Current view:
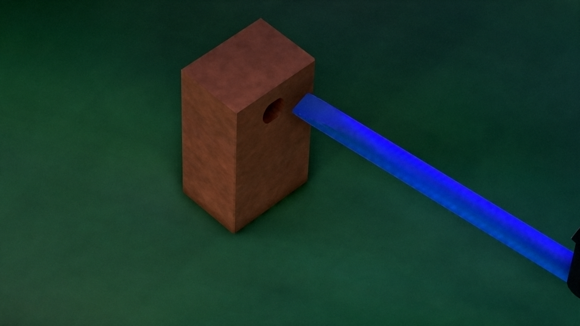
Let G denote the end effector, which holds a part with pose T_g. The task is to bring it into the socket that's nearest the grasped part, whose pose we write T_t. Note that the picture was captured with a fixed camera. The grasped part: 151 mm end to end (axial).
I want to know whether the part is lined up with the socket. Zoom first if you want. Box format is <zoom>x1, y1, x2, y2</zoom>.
<zoom>200, 10, 340, 150</zoom>
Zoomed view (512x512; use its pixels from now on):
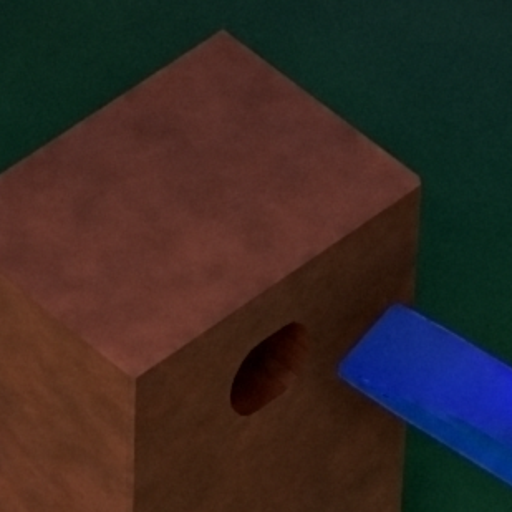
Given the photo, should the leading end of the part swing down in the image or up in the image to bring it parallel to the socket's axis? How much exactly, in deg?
6° up
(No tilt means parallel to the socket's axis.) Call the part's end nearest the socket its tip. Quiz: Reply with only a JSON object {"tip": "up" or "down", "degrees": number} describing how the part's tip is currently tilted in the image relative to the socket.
{"tip": "down", "degrees": 6}
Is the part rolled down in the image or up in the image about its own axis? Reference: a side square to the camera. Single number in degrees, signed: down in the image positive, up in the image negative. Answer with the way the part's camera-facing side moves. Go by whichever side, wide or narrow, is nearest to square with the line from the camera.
-23
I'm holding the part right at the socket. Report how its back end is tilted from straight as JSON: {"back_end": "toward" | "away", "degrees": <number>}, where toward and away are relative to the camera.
{"back_end": "away", "degrees": 3}
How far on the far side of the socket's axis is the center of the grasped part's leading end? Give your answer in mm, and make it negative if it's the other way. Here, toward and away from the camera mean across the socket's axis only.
-2.8
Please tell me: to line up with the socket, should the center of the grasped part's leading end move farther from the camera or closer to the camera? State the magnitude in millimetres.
2.8 mm farther
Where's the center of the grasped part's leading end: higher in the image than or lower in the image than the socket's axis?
higher
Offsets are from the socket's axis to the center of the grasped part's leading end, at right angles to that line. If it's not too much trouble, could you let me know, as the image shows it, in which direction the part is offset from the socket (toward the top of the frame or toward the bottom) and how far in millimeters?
Toward the top of the frame, 7.1 mm
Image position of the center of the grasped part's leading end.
[365, 337]
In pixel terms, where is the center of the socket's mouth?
[270, 369]
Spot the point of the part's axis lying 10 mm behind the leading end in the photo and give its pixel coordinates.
[458, 394]
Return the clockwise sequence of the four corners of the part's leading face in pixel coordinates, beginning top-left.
[395, 298], [396, 306], [335, 376], [333, 368]
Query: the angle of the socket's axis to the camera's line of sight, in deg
62
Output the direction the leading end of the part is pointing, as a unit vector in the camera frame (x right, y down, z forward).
[-0.77, -0.49, 0.40]
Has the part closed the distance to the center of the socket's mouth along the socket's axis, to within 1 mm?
no
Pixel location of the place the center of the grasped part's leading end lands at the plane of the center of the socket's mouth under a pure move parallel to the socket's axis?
[308, 293]
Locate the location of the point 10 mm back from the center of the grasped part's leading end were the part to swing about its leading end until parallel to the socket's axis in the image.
[449, 402]
